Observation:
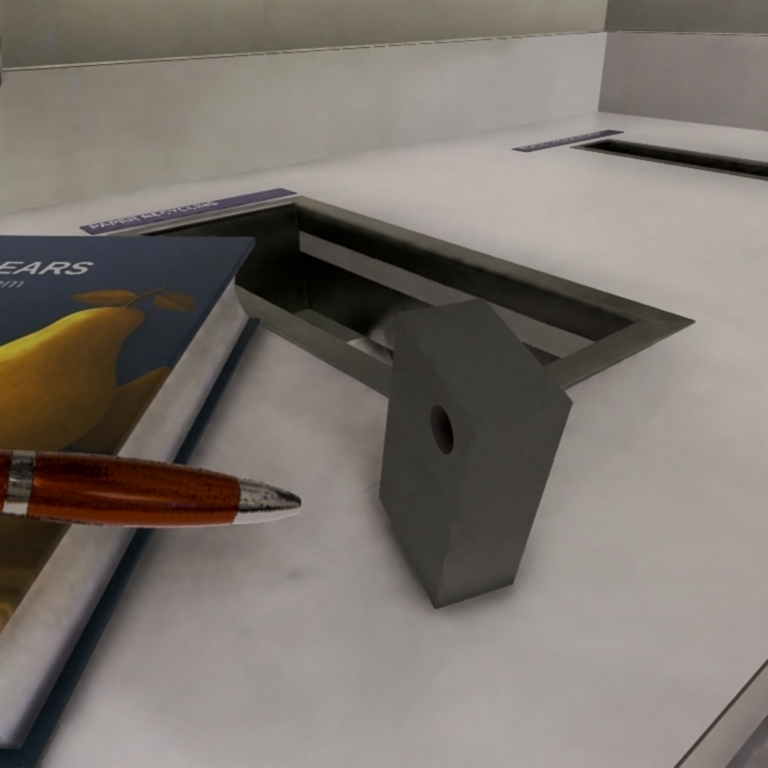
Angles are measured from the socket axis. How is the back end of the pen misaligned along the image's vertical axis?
Tilted up
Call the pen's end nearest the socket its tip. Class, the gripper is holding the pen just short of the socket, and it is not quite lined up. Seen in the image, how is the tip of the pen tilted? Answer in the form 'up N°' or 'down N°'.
down 17°
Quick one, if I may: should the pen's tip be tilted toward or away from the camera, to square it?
Toward
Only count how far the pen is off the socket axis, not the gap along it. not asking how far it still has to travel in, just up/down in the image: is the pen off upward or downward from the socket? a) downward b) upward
a
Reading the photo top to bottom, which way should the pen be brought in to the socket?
Toward the top
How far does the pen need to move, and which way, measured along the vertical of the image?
9 mm toward the top
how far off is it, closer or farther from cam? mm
farther, 5 mm
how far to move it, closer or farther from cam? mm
closer, 5 mm
